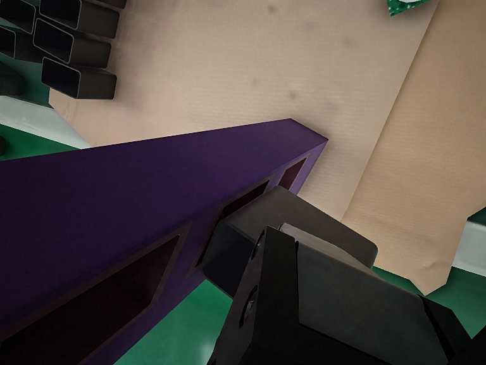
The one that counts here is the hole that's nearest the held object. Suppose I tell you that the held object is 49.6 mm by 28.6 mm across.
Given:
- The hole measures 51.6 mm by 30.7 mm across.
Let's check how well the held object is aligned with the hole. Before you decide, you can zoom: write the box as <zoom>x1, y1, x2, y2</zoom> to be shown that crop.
<zoom>150, 160, 320, 330</zoom>
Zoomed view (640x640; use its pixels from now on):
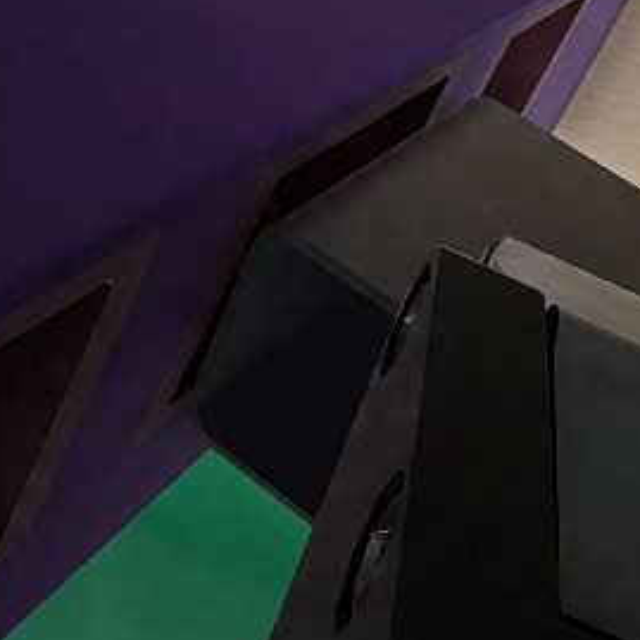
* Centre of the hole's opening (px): (325, 222)
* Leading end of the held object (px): (339, 236)
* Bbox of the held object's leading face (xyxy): [179, 88, 470, 417]
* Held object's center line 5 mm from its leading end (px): (374, 260)
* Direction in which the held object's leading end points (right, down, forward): [-0.80, -0.51, 0.31]
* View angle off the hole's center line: 78°
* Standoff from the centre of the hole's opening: 3.4 mm
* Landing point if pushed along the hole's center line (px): (315, 220)
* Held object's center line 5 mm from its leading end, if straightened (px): (374, 260)
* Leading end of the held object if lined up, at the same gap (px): (348, 237)
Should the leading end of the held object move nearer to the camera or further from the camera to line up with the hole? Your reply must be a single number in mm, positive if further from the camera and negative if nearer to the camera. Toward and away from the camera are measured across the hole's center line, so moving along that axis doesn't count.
5.0
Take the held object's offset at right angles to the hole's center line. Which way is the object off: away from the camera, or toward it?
toward
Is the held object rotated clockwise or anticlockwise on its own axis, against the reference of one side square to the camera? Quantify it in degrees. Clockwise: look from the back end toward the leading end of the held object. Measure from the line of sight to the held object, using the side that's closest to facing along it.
Anticlockwise, 34°
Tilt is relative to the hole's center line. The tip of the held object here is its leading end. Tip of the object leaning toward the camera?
No
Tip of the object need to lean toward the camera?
Yes
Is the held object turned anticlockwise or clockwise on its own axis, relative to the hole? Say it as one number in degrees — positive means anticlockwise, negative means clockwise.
5
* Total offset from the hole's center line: 5.0 mm
